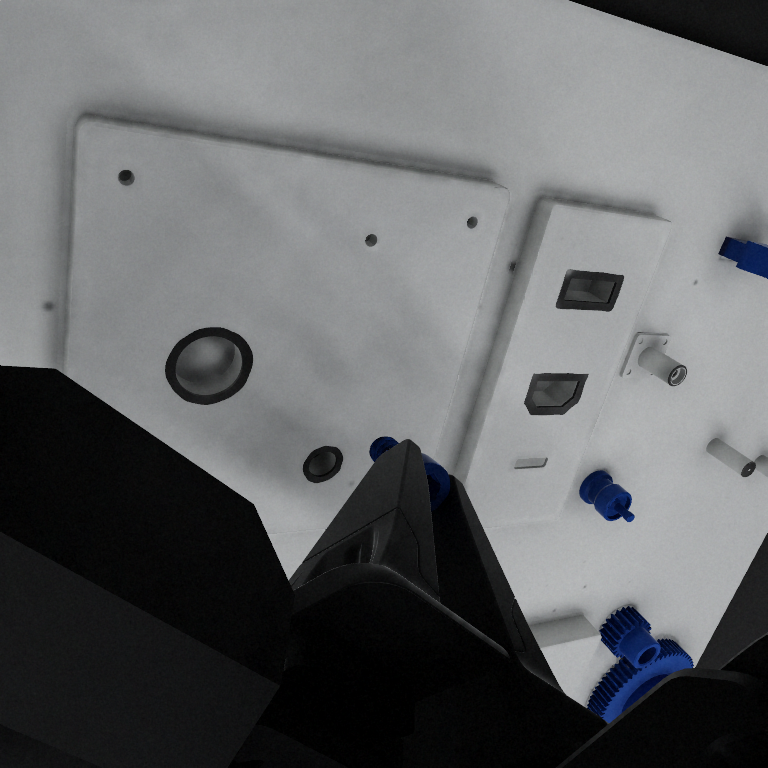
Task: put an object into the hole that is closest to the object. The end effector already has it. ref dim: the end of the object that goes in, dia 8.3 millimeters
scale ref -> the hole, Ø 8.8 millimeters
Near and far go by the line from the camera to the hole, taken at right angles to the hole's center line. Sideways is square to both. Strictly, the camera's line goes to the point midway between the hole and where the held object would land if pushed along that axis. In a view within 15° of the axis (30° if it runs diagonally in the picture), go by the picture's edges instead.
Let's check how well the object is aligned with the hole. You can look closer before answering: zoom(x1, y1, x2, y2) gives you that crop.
zoom(270, 310, 480, 520)
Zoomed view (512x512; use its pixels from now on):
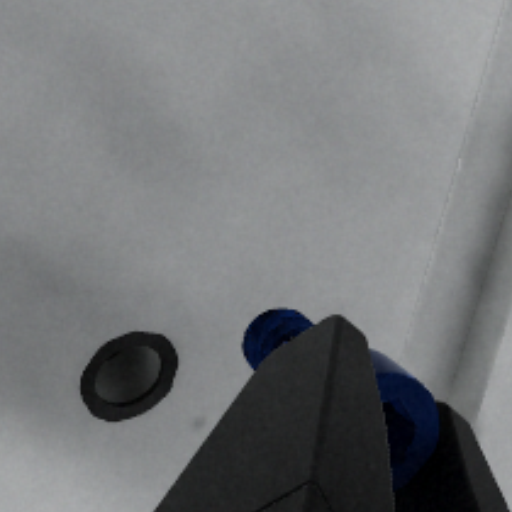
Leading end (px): [276, 340]
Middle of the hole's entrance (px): [129, 376]
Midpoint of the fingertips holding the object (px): [349, 381]
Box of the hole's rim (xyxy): [94, 345, 163, 407]
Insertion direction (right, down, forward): [-0.42, -0.46, 0.78]
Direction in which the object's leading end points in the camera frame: [-0.37, -0.24, 0.90]
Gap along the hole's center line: 18 mm
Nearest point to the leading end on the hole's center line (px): [186, 463]
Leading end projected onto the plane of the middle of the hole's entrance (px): [212, 260]

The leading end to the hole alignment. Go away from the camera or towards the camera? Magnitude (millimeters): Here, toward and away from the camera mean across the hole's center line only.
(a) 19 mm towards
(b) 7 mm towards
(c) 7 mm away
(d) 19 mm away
c

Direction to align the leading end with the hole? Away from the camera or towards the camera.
Away

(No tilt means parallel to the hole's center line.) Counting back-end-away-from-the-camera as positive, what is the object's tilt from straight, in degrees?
-14 degrees

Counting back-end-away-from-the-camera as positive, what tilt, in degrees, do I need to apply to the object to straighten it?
14 degrees
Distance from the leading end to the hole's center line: 18 mm
